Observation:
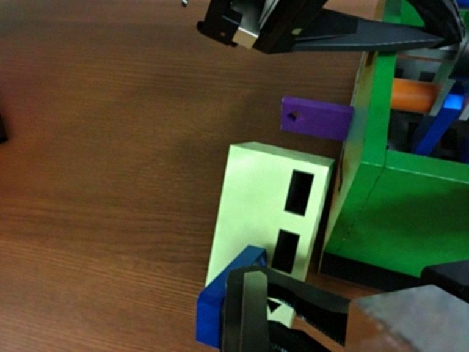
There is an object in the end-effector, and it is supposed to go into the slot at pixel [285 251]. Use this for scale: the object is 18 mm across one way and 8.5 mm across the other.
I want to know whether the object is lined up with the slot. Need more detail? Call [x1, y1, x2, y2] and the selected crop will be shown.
[180, 202, 330, 352]
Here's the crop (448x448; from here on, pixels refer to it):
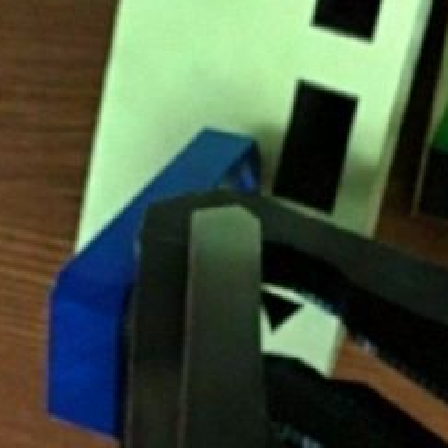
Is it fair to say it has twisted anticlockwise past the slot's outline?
Yes
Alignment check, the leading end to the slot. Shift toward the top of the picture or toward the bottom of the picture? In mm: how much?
up, 4 mm
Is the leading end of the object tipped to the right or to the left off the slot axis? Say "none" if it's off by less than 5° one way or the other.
none
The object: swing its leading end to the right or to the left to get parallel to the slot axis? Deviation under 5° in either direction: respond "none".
none
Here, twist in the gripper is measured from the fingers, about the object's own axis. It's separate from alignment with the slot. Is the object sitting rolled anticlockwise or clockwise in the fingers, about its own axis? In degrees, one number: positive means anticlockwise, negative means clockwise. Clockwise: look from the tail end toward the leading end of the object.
-0.8
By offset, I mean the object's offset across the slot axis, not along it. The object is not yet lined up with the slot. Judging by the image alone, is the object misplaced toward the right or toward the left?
Toward the left
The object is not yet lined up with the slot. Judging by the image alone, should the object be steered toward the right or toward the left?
Toward the right
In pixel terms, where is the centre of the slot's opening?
(314, 147)
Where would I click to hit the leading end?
(235, 176)
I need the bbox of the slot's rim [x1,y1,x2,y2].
[274, 82, 357, 211]
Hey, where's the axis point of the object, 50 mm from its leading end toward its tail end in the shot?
(88, 358)
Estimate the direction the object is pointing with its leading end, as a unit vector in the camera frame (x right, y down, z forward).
[0.38, -0.14, 0.91]
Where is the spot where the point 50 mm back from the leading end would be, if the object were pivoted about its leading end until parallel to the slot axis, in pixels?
(98, 357)
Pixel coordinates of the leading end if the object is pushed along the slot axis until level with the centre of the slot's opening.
(245, 163)
